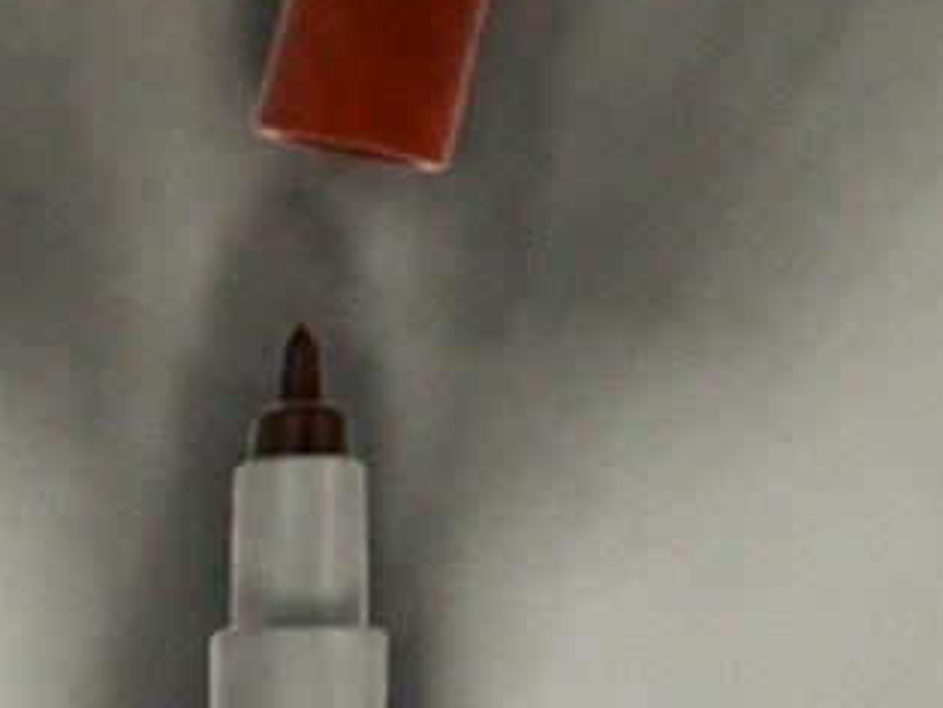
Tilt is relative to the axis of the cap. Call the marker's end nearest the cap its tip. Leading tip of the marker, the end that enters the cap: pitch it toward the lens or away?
Toward the lens
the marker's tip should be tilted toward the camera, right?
yes
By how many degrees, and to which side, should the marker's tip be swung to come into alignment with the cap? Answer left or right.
13.7 degrees, right
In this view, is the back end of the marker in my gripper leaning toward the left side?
No
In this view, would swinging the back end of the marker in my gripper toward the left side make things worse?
No
